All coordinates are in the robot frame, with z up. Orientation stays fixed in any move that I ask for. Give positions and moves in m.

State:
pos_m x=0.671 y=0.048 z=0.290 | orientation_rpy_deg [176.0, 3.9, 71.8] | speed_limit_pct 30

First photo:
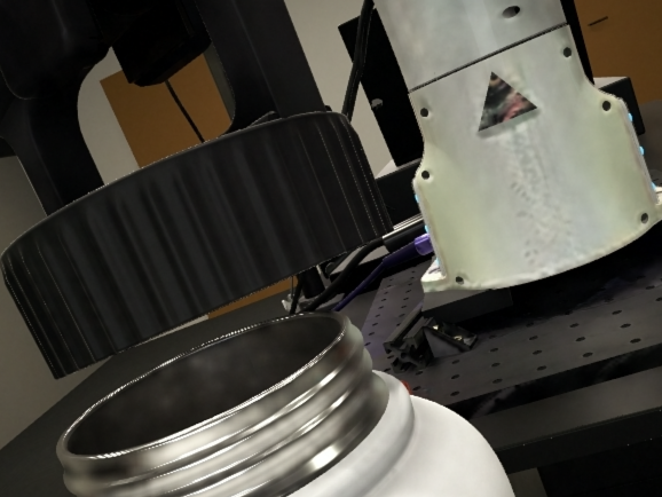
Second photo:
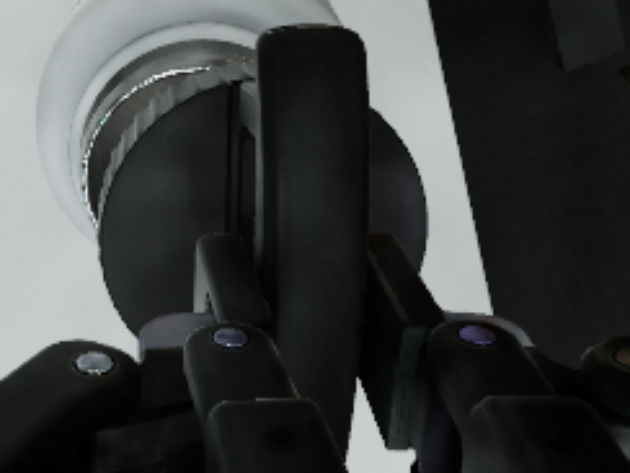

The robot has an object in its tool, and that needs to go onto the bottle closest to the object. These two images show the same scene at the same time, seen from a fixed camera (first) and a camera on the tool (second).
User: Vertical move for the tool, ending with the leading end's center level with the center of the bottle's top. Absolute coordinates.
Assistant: x=0.671 y=0.048 z=0.281
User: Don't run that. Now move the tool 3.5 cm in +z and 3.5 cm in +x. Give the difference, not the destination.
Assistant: x=0.035 y=0.000 z=0.035
